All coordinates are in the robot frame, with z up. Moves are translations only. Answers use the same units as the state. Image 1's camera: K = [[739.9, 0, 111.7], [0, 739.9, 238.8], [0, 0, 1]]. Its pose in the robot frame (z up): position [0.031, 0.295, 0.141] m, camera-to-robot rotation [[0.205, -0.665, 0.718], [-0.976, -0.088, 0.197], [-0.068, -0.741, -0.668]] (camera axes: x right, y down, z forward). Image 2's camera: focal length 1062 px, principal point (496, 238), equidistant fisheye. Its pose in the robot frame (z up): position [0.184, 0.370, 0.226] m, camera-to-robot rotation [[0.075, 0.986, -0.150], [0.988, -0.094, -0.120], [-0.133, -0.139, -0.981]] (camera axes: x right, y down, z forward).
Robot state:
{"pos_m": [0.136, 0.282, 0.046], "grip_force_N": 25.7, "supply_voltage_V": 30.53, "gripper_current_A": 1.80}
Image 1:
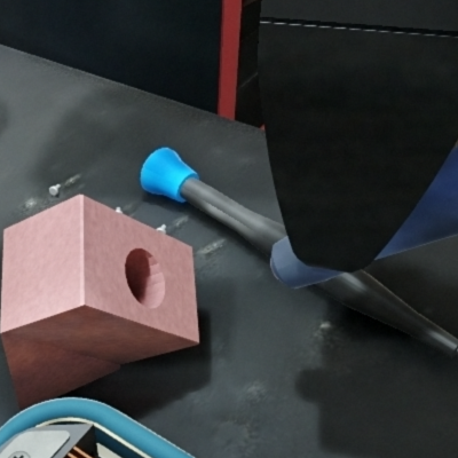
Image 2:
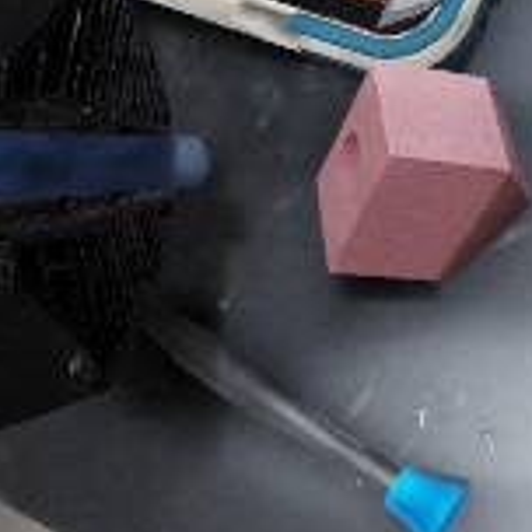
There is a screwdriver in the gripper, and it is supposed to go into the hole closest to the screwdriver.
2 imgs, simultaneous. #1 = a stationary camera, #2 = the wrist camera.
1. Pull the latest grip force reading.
25.7 N
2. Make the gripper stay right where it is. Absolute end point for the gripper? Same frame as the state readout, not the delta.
[0.136, 0.282, 0.046]
